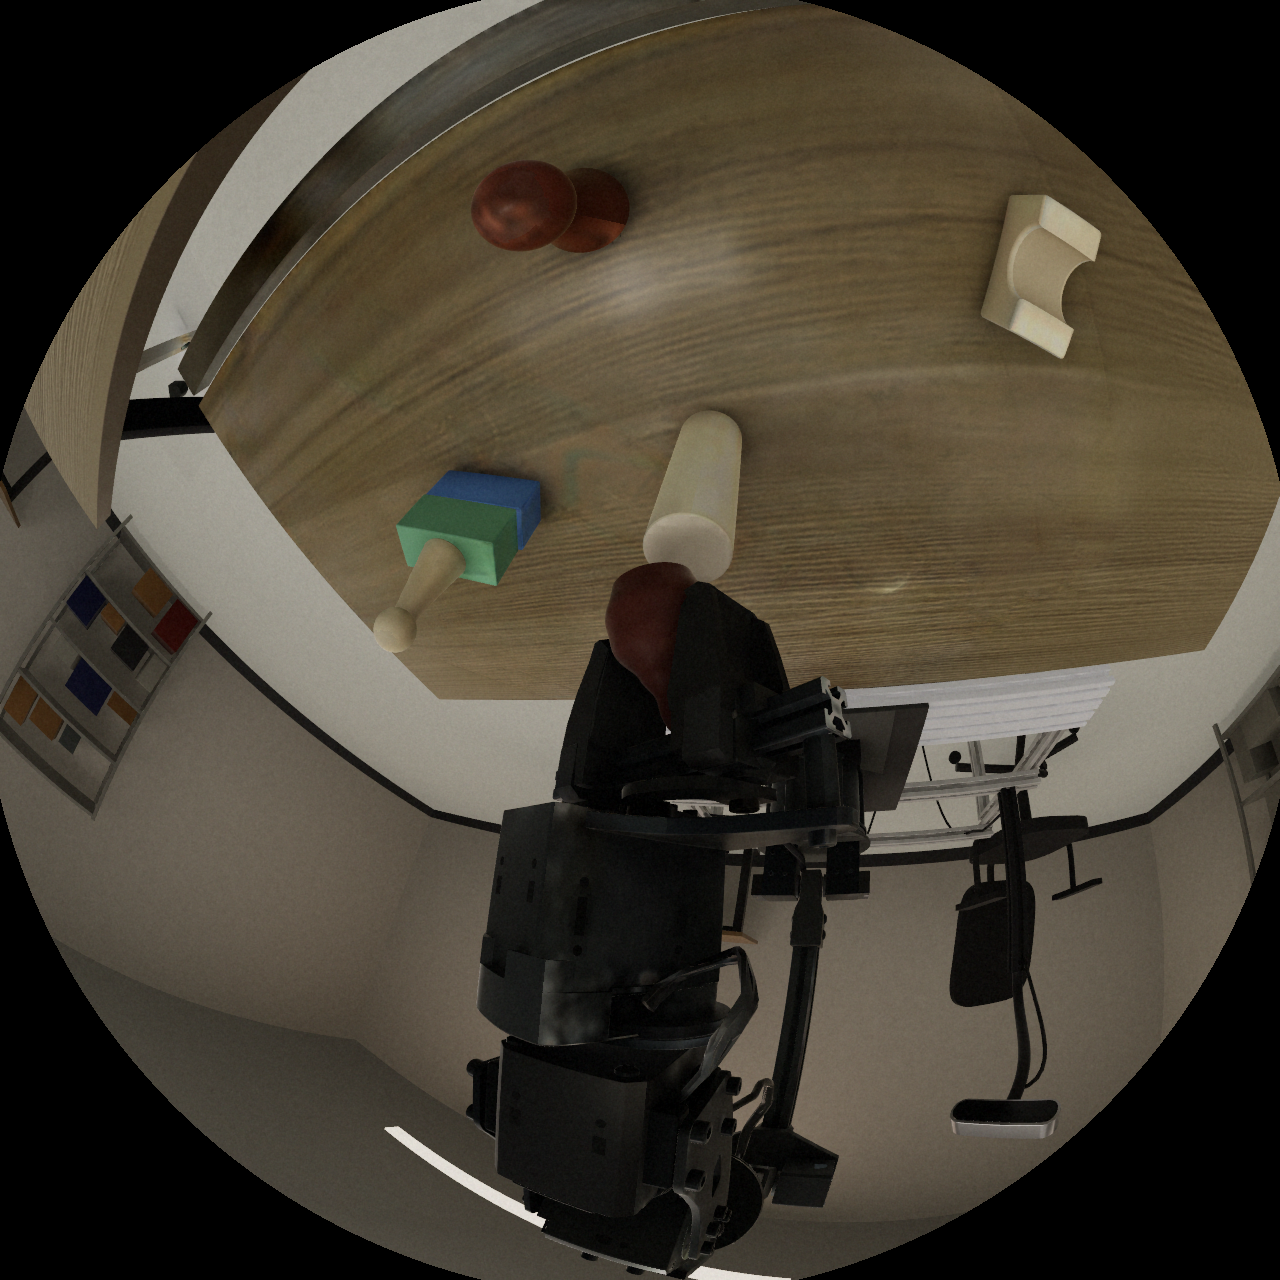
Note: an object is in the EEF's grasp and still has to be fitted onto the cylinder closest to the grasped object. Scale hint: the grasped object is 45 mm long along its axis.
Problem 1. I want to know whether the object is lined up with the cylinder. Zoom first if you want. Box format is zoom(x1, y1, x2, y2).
zoom(540, 400, 820, 680)
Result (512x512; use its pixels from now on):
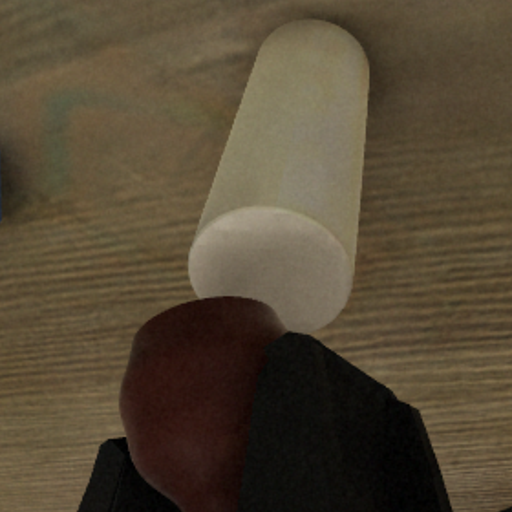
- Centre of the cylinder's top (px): (269, 279)
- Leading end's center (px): (206, 337)
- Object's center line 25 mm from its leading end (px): (234, 476)
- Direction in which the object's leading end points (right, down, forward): [-0.16, -0.91, 0.37]
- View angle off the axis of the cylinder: 39°
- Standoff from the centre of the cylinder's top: 1.4 cm
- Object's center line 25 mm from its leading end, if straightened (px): (174, 451)
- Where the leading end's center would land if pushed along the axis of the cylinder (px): (220, 285)
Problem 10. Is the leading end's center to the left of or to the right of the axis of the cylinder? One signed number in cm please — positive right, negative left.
-0.8
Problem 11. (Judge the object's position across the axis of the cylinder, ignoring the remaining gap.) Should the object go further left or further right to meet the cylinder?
right
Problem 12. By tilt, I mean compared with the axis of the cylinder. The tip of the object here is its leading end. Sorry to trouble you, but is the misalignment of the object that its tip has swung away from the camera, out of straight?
No
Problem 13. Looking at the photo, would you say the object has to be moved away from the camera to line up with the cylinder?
No
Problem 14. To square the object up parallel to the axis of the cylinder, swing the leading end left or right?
Right
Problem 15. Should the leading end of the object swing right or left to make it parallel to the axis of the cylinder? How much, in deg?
Right, 23°
